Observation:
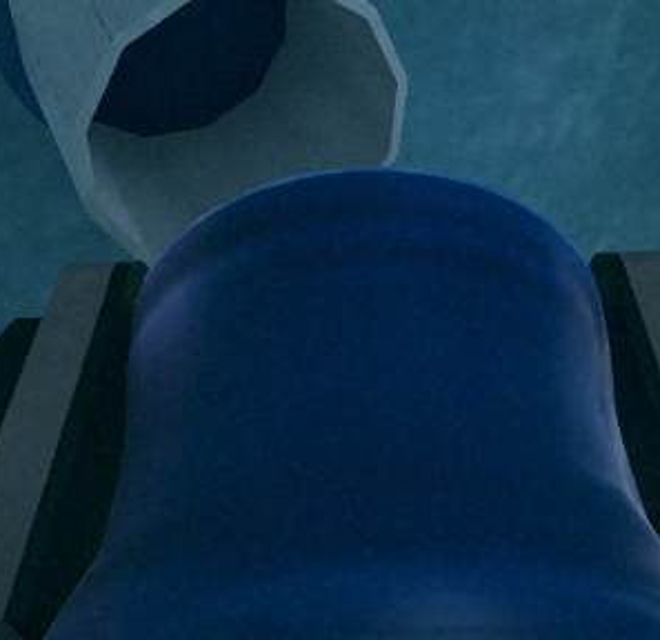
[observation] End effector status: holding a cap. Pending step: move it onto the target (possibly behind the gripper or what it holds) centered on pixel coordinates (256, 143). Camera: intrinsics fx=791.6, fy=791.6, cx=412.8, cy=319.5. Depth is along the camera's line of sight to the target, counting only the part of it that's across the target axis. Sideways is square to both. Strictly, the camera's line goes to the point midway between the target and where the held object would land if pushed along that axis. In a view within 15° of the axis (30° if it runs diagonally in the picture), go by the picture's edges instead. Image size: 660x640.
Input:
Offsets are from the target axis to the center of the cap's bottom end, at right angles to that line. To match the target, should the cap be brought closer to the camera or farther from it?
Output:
Closer

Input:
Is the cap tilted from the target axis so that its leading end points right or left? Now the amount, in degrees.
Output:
24° right

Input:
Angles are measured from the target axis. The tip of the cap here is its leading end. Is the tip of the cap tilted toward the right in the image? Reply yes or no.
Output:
yes
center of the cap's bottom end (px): (372, 352)
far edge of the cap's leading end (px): (439, 464)
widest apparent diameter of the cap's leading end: 467 px
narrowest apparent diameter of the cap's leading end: 307 px
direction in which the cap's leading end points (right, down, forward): [-0.06, -0.74, 0.67]
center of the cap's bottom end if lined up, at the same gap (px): (369, 299)
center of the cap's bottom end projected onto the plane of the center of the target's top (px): (265, 197)
